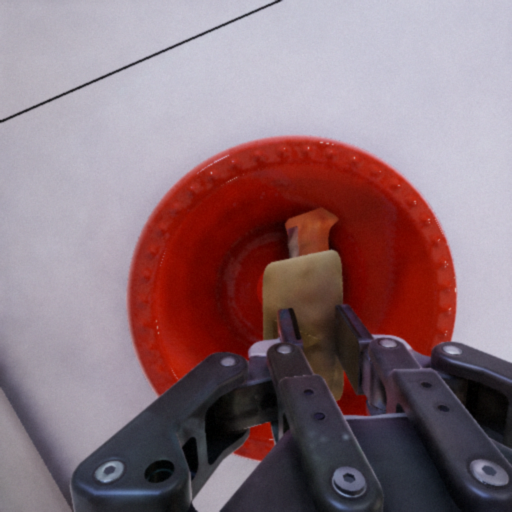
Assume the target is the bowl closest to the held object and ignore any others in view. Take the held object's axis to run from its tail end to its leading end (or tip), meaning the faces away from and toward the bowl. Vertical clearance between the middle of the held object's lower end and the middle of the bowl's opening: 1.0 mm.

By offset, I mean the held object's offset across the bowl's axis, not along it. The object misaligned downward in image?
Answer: Yes
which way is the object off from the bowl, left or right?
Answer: right
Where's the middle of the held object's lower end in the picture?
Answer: [303, 327]
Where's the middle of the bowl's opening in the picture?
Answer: [298, 304]
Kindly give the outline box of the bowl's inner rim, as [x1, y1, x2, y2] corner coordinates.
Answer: [156, 164, 432, 439]
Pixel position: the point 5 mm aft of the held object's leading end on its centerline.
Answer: [305, 330]
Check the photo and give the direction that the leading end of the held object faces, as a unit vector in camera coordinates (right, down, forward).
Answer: [-0.08, -0.09, 0.99]
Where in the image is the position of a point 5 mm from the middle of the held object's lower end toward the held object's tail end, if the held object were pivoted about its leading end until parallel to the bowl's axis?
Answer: [305, 330]
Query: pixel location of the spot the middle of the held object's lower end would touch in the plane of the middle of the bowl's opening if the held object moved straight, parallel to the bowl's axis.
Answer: [302, 326]
